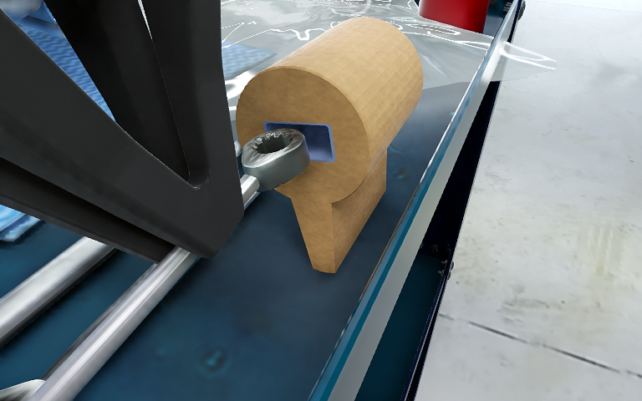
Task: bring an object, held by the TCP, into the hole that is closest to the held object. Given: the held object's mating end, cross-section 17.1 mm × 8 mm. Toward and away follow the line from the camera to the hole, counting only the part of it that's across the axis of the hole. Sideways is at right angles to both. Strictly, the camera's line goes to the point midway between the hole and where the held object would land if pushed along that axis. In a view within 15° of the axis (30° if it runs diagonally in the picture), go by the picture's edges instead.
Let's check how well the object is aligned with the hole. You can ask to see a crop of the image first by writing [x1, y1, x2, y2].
[170, 50, 420, 300]
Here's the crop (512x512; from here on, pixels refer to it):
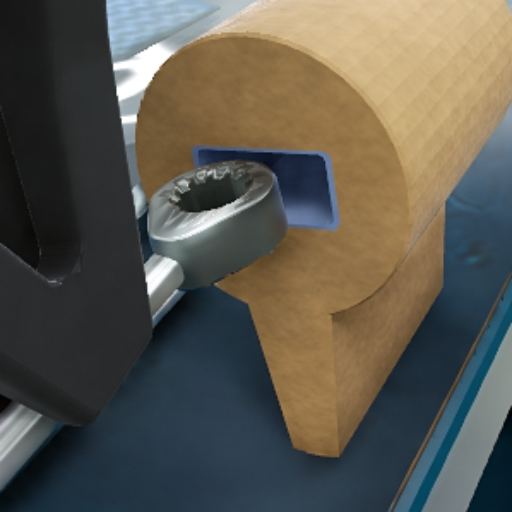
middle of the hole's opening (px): [264, 187]
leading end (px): [248, 184]
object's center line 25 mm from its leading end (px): [153, 289]
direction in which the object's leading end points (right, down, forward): [0.40, -0.59, 0.70]
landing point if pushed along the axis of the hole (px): [252, 180]

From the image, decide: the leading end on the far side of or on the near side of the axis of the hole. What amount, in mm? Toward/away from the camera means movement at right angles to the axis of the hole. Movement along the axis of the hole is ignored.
0.7 mm to the far side

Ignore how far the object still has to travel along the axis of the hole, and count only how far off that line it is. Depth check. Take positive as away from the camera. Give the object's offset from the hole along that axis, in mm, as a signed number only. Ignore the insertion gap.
+0.7

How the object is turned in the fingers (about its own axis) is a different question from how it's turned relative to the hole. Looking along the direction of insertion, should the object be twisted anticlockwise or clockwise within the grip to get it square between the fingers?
anticlockwise

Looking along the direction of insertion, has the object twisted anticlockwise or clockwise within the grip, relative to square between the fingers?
clockwise

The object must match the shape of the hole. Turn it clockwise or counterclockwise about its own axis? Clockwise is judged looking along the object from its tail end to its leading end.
clockwise

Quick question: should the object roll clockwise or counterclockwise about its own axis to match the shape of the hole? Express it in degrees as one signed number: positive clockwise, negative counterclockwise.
2

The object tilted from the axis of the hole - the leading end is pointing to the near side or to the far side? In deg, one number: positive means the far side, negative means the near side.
-2

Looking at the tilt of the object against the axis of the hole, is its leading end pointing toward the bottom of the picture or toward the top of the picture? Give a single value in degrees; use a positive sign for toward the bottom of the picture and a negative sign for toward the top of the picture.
-3

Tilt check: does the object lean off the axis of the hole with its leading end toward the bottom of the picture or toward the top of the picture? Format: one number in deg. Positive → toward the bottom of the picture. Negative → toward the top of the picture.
-3
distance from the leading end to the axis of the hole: 2.0 mm
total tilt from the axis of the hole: 4°
